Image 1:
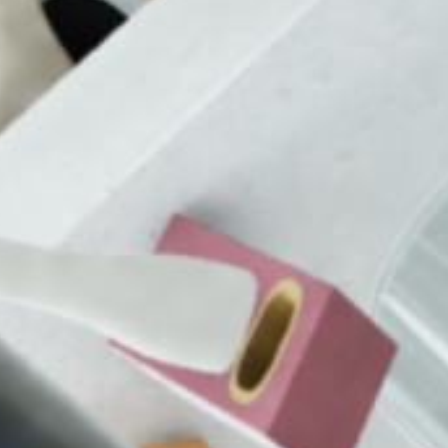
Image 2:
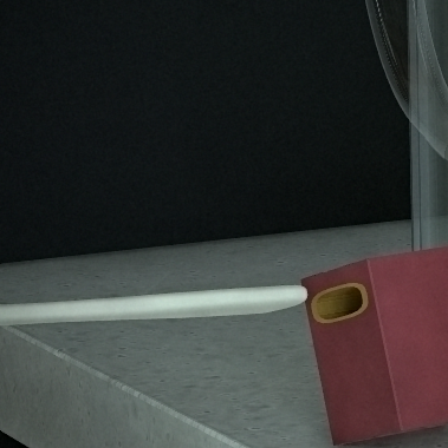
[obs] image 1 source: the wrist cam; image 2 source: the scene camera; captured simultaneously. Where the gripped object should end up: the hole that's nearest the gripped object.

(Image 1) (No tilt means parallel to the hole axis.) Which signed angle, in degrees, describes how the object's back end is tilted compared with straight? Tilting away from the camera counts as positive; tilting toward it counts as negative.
-6°
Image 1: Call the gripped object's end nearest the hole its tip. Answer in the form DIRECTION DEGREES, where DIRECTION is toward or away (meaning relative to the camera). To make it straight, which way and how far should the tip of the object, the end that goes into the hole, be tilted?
toward 6
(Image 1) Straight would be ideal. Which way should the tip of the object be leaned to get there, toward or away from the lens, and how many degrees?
Toward the lens, 6°
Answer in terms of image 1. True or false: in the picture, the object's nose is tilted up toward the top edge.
True
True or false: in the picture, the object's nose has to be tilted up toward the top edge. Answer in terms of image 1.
False
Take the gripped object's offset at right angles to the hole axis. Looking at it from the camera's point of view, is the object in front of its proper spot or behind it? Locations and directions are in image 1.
front
